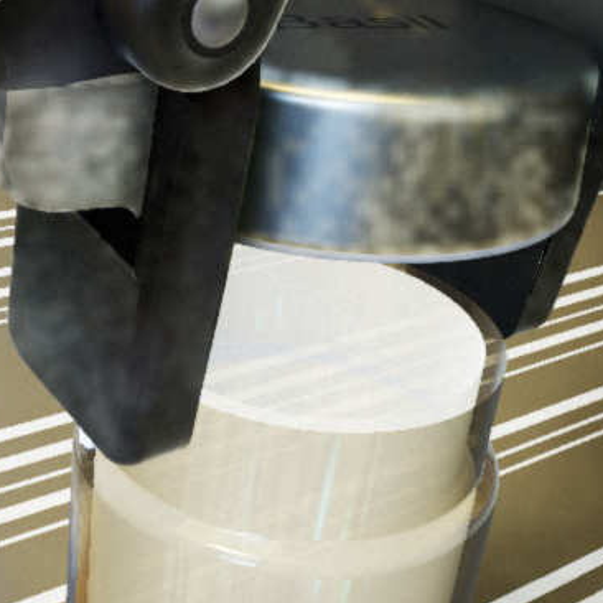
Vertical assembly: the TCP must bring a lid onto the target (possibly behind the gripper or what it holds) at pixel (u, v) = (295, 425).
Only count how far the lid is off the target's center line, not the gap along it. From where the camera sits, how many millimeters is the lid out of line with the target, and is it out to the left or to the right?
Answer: 1 mm, to the right

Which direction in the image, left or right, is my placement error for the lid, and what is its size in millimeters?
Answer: Right, 1 mm

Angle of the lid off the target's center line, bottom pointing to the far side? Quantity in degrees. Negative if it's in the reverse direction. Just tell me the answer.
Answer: -3

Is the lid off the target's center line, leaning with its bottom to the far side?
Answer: No

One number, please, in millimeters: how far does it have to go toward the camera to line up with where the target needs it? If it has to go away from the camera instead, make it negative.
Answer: +2 mm

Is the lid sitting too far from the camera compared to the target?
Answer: Yes

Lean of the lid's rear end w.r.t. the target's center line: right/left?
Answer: Left

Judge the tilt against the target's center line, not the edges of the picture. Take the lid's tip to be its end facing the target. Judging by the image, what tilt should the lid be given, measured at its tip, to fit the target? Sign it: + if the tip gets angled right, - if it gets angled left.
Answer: -4°
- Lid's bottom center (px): (342, 173)
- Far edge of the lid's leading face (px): (352, 108)
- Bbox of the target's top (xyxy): [82, 325, 497, 553]
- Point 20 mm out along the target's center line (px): (320, 249)
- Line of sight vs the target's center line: 58 deg
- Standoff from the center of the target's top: 27 mm
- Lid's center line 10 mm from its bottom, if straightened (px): (358, 68)
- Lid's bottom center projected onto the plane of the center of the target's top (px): (306, 416)
